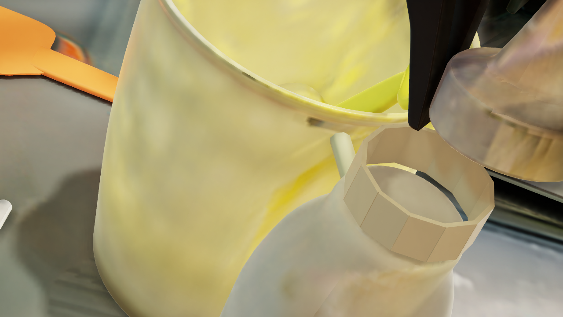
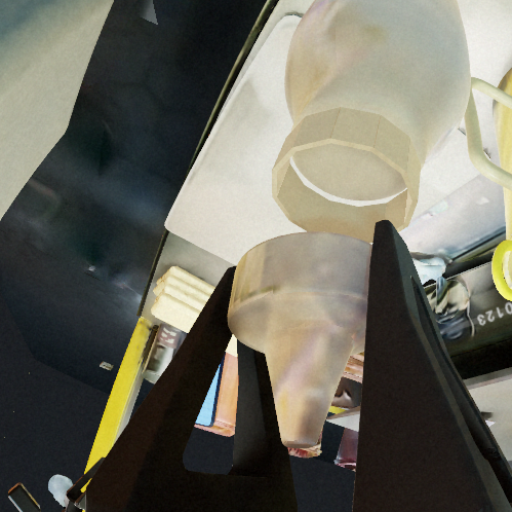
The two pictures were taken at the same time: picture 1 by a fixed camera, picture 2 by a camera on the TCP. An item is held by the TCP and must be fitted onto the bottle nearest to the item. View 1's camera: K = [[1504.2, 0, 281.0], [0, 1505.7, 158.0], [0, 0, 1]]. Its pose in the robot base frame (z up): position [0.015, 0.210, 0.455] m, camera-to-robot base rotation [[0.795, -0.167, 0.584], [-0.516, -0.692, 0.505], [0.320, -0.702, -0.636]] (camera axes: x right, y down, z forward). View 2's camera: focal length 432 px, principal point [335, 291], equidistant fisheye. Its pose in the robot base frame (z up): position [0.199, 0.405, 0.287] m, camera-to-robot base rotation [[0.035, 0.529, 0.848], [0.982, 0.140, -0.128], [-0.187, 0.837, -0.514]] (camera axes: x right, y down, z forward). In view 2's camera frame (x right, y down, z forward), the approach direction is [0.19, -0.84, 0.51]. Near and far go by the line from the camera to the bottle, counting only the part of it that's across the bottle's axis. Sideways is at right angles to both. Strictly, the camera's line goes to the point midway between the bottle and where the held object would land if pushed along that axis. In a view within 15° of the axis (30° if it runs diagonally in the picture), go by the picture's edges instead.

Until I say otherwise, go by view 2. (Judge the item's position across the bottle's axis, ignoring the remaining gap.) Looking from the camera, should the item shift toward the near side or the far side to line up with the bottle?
Near side
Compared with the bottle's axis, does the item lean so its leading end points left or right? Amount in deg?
10° left
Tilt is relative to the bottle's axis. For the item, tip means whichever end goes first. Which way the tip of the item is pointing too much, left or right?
It points too much to the left.
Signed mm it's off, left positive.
1.8 mm
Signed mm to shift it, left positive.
-1.8 mm
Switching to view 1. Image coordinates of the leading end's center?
[507, 138]
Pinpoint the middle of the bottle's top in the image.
[428, 173]
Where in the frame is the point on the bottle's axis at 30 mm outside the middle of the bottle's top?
[473, 91]
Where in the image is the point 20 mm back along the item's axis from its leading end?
[531, 75]
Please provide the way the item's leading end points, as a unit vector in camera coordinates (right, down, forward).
[-0.23, 0.81, 0.53]
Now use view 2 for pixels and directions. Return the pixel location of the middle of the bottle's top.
[342, 197]
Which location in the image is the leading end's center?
[315, 276]
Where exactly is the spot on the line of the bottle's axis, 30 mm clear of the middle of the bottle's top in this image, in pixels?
[317, 294]
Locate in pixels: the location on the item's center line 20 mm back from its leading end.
[312, 343]
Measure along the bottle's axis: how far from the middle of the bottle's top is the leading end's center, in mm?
14.6 mm
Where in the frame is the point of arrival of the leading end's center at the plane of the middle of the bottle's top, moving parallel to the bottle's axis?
[325, 235]
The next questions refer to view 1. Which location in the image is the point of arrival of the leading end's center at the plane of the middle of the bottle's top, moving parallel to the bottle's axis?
[484, 176]
